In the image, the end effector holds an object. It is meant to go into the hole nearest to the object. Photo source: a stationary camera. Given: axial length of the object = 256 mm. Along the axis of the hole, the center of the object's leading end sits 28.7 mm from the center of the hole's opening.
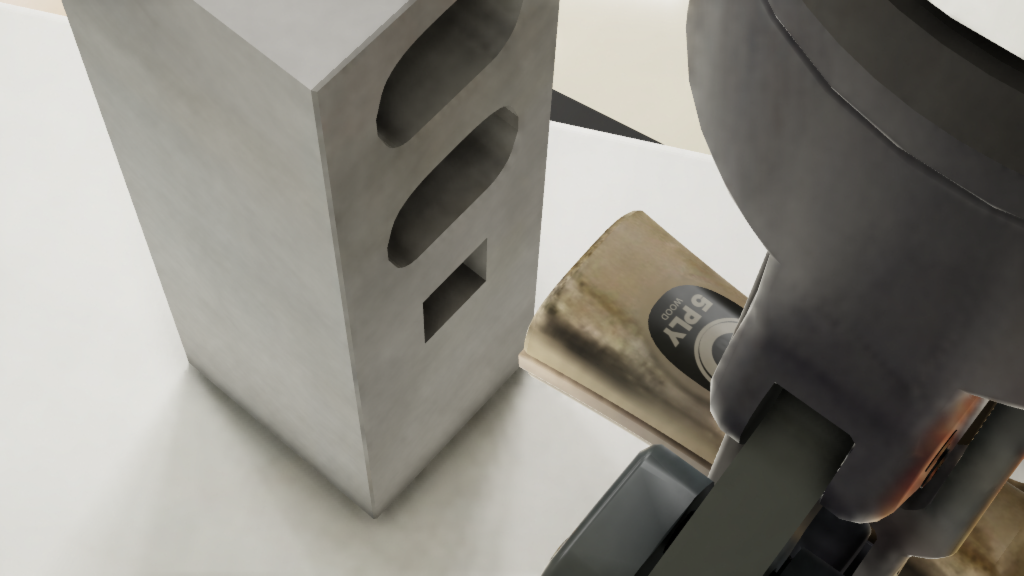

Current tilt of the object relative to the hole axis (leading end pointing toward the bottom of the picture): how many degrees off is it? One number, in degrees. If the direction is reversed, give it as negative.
+1
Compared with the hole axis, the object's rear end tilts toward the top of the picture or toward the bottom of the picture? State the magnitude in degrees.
Up, 1°
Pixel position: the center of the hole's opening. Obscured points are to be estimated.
(454, 187)
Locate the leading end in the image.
(578, 287)
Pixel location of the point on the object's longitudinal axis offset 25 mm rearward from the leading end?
(696, 372)
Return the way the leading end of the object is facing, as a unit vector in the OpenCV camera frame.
[-0.76, -0.56, 0.33]
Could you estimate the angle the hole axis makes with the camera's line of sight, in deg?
71°
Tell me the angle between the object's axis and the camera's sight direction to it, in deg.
73°
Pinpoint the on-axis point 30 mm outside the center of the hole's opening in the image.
(587, 289)
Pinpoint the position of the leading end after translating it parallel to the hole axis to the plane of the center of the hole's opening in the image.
(451, 189)
